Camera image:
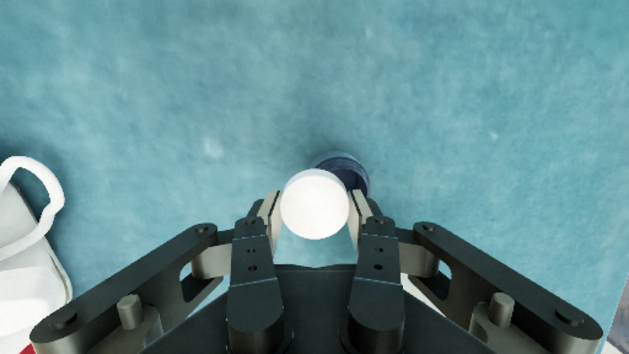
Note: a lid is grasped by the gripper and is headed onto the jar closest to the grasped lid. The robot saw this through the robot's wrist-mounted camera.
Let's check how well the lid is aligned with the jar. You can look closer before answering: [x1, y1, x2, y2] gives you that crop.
[220, 90, 400, 270]
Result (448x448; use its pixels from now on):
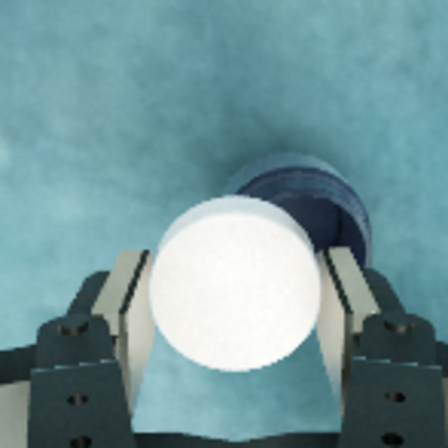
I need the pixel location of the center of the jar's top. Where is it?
(302, 257)
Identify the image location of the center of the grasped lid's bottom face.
(235, 274)
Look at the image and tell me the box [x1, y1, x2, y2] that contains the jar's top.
[230, 188, 373, 323]
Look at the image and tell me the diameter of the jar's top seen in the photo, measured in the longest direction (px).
146 px
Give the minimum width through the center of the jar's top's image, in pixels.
132 px
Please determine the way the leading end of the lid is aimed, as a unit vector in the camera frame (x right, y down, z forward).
[0.00, -0.31, 0.95]
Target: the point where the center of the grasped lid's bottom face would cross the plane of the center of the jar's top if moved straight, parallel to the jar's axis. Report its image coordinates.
(234, 270)
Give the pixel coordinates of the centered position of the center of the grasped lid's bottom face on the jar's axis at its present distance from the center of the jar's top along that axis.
(303, 261)
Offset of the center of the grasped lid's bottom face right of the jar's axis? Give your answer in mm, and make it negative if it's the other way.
-16.9
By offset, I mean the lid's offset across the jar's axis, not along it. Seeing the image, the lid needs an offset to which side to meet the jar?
The right
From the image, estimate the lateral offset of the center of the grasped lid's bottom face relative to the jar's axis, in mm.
17.0 mm
